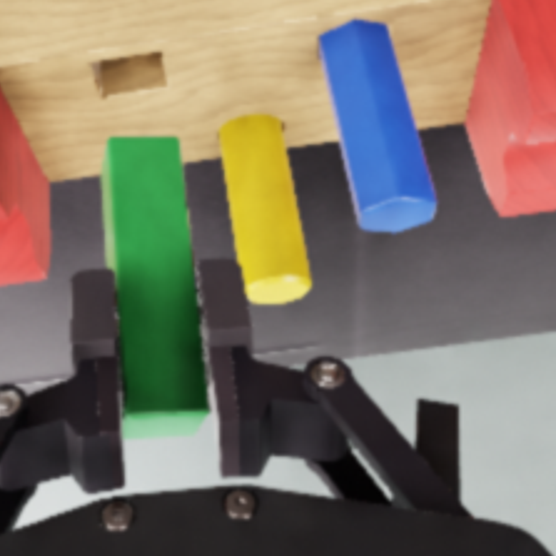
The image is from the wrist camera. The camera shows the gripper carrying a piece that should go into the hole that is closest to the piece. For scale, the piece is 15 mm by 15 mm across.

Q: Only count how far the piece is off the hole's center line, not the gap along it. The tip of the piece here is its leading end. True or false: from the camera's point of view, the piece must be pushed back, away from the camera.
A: True

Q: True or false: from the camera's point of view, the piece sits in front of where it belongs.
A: True

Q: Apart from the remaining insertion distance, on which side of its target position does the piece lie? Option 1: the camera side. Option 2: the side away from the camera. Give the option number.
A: 1

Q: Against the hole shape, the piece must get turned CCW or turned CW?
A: CCW

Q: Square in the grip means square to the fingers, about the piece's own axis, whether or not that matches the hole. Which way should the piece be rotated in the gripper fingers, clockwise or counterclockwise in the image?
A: Counterclockwise
